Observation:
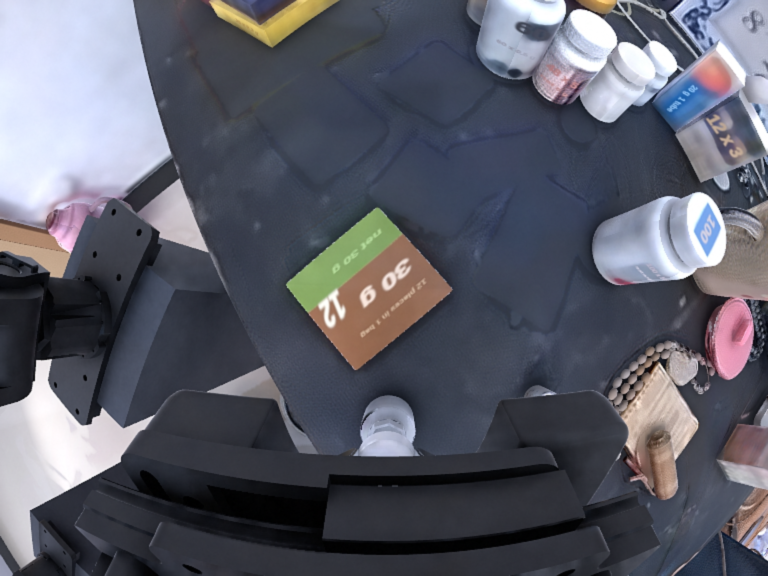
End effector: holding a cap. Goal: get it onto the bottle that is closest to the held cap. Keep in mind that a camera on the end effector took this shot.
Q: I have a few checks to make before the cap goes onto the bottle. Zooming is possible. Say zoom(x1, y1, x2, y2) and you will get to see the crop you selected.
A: zoom(340, 400, 440, 500)
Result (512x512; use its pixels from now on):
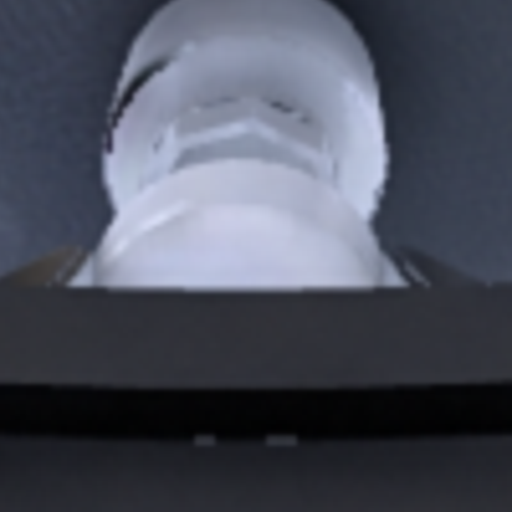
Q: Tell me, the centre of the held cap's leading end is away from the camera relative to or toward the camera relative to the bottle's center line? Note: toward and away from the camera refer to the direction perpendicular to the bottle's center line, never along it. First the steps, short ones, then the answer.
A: Leading end at (239, 284), bottle at (241, 214)
Gap along the axis ≈ 21.4 mm
Pushed straight on, it lands at (242, 200)
Its miss has a component of 14.2 px toward the camera
Scale that way ≈ 8.6 px/mm
Offset = 14.2 / 8.6 = 1.7 mm
=> Toward
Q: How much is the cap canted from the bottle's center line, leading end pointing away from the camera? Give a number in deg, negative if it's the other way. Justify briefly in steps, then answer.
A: Leading end at (239, 284)
10 mm back along its center line: (239, 332)
If it were straight, that would be at (238, 330)
The difference has a component of 2.8 px away from the camera
At about 9.83 px/mm, that's 2.8 / 9.83 = 0.3 mm
Its tail end leans asin(0.3 / 10) = 2° that way, so its leading end points toward the camera
=> -2
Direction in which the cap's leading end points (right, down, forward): [0.01, 0.03, 1.00]
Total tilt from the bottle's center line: 2°
